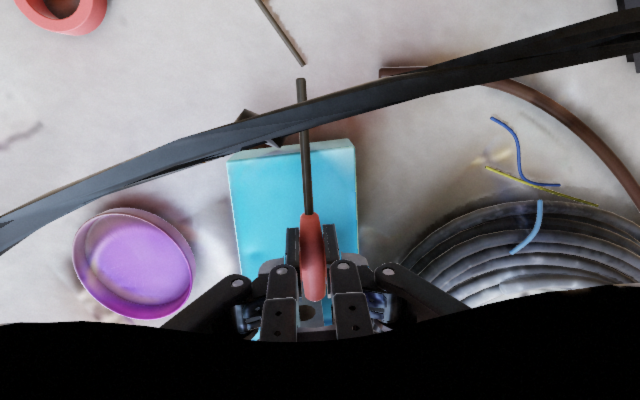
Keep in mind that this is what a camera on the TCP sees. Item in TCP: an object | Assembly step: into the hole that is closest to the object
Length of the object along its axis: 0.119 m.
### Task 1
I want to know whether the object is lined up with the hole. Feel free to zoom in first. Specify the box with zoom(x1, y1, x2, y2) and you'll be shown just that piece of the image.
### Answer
zoom(230, 200, 370, 340)
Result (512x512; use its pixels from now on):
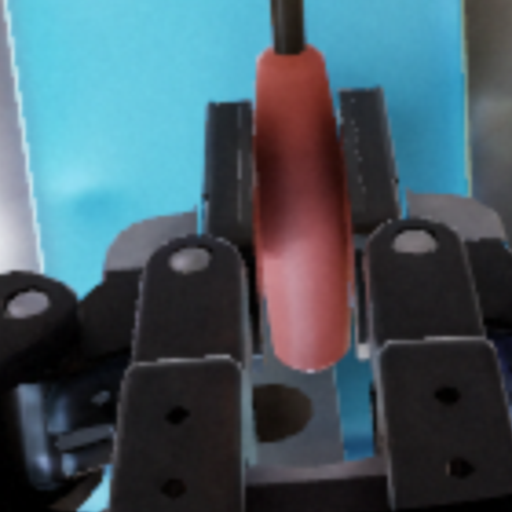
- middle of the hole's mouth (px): (266,412)
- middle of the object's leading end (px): (312,356)
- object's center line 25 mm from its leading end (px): (302,212)
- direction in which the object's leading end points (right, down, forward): [0.06, 0.95, 0.31]
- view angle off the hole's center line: 54°
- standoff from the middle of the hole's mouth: 11.9 mm
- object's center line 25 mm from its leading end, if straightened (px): (301,213)
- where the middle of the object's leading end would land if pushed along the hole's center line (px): (317,420)

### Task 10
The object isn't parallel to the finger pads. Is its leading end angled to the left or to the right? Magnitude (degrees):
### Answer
1° right

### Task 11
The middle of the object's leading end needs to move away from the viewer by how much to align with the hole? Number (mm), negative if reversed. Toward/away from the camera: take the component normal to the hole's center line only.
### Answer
3.2

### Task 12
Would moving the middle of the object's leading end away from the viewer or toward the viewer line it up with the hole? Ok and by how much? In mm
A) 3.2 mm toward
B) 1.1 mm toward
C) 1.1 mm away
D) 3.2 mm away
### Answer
D

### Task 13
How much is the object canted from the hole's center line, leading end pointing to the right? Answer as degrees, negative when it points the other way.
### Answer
0
